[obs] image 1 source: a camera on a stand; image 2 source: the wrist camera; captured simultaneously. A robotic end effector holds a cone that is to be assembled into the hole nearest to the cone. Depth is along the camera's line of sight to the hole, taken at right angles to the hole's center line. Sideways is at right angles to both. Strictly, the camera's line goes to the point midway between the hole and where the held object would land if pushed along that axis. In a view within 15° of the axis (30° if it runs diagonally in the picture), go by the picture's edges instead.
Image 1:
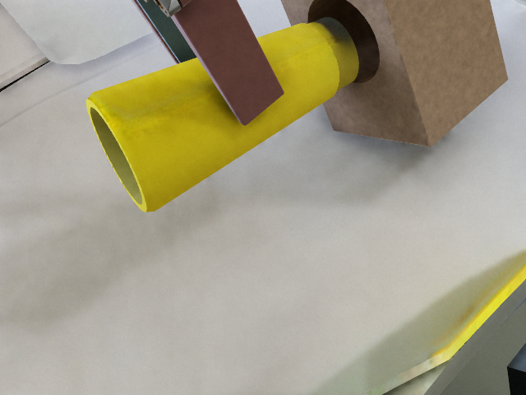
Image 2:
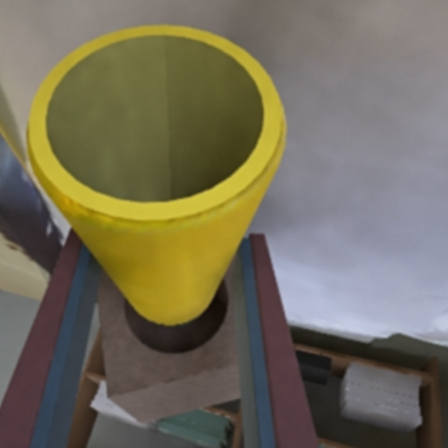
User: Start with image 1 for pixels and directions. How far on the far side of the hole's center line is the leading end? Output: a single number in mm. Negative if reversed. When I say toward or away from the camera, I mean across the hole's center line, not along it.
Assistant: 0.7
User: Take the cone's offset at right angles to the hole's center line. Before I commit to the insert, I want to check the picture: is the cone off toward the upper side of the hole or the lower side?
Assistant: It's off toward the lower side in the picture.
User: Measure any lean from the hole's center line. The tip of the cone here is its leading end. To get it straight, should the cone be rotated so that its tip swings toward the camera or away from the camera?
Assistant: Away from the camera
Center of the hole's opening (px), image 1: (342, 40)
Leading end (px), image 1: (336, 50)
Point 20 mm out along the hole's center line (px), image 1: (311, 61)
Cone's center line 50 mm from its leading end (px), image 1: (245, 94)
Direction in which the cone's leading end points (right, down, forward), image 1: [0.83, -0.46, 0.32]
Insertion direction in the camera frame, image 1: [0.73, -0.58, 0.36]
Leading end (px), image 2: (171, 288)
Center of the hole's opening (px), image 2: (175, 299)
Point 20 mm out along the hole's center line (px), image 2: (167, 279)
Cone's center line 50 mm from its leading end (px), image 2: (166, 238)
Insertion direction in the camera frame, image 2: [0.16, 0.59, 0.79]
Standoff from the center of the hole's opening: 5.4 mm
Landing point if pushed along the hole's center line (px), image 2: (173, 294)
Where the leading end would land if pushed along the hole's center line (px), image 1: (344, 45)
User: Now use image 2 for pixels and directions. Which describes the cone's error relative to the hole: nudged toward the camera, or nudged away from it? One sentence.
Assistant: It's nudged away from the camera.
